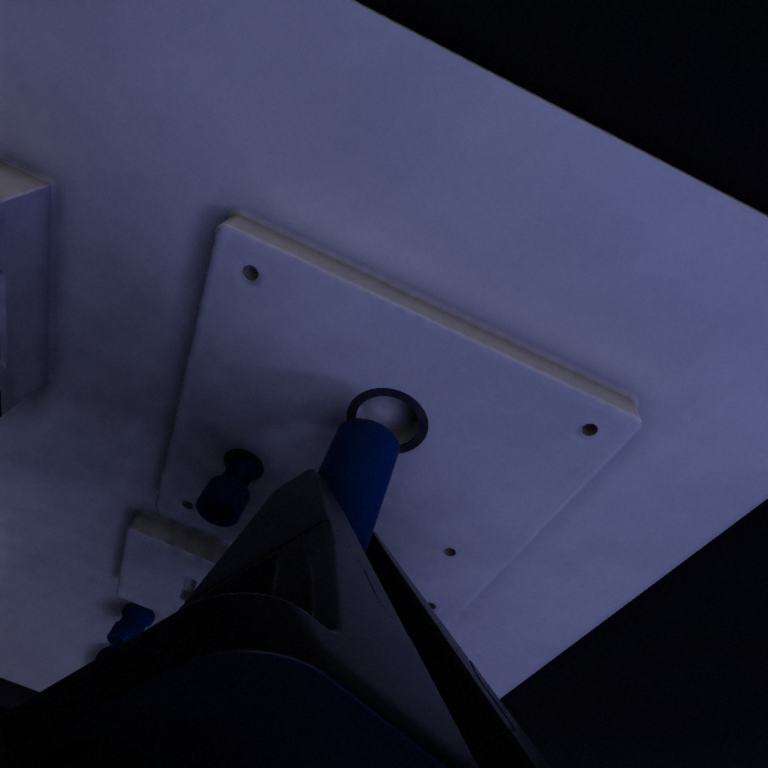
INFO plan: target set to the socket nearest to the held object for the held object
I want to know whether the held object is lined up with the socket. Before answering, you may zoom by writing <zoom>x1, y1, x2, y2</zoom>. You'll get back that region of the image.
<zoom>260, 350, 460, 550</zoom>
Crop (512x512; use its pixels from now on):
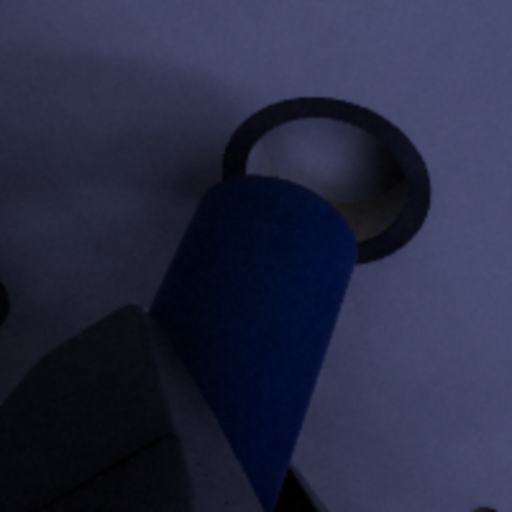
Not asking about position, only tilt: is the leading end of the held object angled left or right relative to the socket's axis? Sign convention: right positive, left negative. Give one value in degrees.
4
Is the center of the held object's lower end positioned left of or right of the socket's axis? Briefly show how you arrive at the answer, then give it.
Leading end at x=277, y=232, socket at x=325, y=185
Gap along the axis ≈ 11.8 mm
Pushed straight in, it lands at x=299, y=159
Its miss has a component of 31.5 px left
Scale that way ≈ 9.63 px/mm
Offset = 31.5 / 9.63 = 3.3 mm
Answer: left
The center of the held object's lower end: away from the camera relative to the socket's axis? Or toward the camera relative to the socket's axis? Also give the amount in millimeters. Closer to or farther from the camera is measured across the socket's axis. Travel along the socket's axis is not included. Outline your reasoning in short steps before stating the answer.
Leading end at x=277, y=232, socket at x=325, y=185
Gap along the axis ≈ 11.8 mm
Pushed straight in, it lands at x=299, y=159
Its miss has a component of 17.9 px toward the camera
Scale that way ≈ 7.53 px/mm
Offset = 17.9 / 7.53 = 2.4 mm
Answer: 2.4 mm toward
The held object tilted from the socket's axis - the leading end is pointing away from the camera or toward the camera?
toward
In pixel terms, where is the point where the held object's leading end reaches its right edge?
x=356, y=260
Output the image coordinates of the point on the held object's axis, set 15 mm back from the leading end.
x=228, y=355
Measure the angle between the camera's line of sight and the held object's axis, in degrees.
50
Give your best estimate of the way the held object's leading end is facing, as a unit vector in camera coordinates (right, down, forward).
[0.26, -0.64, 0.72]
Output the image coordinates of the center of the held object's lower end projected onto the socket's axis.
x=304, y=259
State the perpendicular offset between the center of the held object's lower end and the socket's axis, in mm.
4.0
